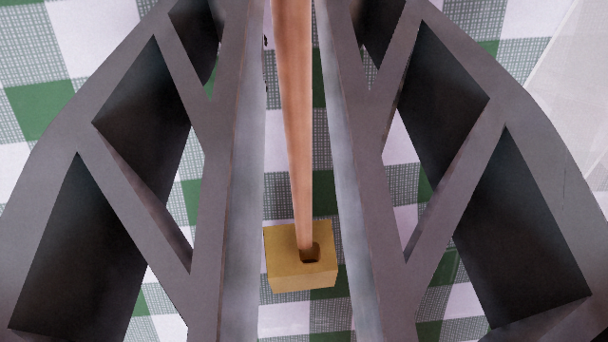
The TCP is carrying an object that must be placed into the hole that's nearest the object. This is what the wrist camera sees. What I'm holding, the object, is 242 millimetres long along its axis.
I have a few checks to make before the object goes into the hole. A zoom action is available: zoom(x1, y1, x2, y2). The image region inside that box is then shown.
zoom(260, 180, 360, 280)
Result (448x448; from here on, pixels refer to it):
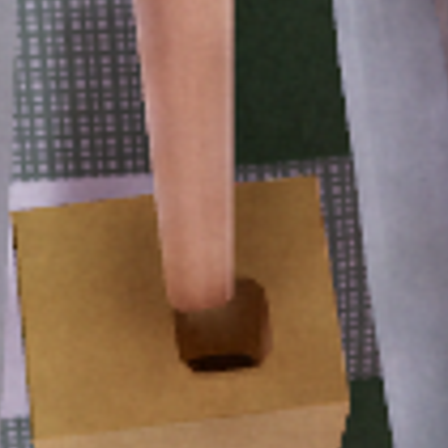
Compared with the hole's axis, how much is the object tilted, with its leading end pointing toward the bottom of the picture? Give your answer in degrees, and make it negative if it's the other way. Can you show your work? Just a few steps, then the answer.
Leading end at (198, 280)
50 mm back along its center line: (188, 107)
If it were straight, that would be at (191, 108)
The difference has a component of 0.3 px toward the top of the picture
At about 13.18 px/mm, that's 0.3 / 13.18 = 0.0 mm
Its rear end leans asin(0.0 / 50) = 0° that way
Answer: 0
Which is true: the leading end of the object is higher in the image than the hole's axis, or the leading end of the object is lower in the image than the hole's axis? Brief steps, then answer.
Leading end at (198, 280), hole at (222, 324)
Gap along the axis ≈ 2.9 mm
Pushed straight in, it lands at (198, 287)
Its miss has a component of 36.6 px toward the top of the picture
Scale that way ≈ 10.59 px/mm
Offset = 36.6 / 10.59 = 3.5 mm
Answer: higher
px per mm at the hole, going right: 10.9
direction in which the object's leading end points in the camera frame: [0.02, 0.37, 0.93]
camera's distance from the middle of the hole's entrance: 22.0 cm
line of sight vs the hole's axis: 13 degrees
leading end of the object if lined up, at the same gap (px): (222, 317)
